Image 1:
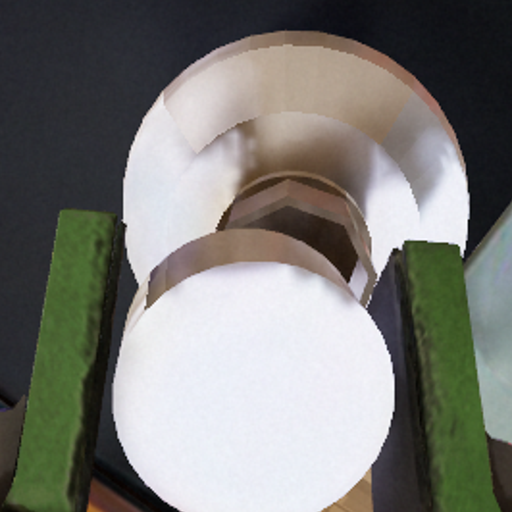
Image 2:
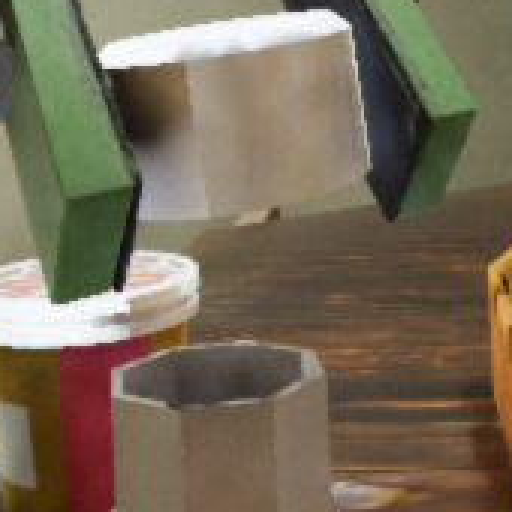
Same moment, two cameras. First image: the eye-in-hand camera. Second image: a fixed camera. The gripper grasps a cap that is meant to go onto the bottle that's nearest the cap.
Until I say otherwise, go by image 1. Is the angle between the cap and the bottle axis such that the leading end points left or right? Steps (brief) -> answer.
Leading end at (244, 345)
20 mm back along its center line: (255, 404)
If it were straight, that would be at (234, 405)
The difference has a component of 21.2 px right
At about 8.71 px/mm, that's 21.2 / 8.71 = 2.4 mm
Its back end leans asin(2.4 / 20) = 7° that way, so its leading end points left
Final answer: Left
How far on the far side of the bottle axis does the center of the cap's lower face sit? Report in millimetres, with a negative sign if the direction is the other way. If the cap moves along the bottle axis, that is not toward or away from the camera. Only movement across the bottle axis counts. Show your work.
Image 1: leading end at (244, 345), bottle at (290, 281)
Image 2: leading end at (244, 185), bottle at (218, 371)
Let g be the gap along the axis, d the offset away from image 1's camera, and s the offset to the right in image 1
s ≈ -6.0 mm
In image 1 it looks 8.9 mm out along the axis: 0.27 g + 0.96 d + 0.08 s = 8.9
In image 2 it looks 22.7 mm out along the axis: 0.96 g + 0.27 d - 0.09 s = 22.7
Solving: g = 22.1 mm, d = 3.6 mm
Final answer: 3.6
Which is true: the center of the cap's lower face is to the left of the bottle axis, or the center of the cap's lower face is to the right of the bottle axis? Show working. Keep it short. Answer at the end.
Leading end at (244, 345), bottle at (290, 281)
Gap along the axis ≈ 22.1 mm
Pushed straight on, it lands at (251, 298)
Its miss has a component of 37.1 px left
Scale that way ≈ 6.19 px/mm
Offset = 37.1 / 6.19 = 6.0 mm
Final answer: Left
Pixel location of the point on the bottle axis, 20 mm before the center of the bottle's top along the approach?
(289, 320)
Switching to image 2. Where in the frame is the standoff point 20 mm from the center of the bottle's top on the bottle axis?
(210, 210)
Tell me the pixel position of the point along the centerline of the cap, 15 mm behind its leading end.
(226, 70)
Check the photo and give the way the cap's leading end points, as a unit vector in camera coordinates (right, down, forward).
[0.15, 0.99, 0.08]
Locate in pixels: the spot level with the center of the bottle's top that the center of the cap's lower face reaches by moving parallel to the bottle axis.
(252, 356)
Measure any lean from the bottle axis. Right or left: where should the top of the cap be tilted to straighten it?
right
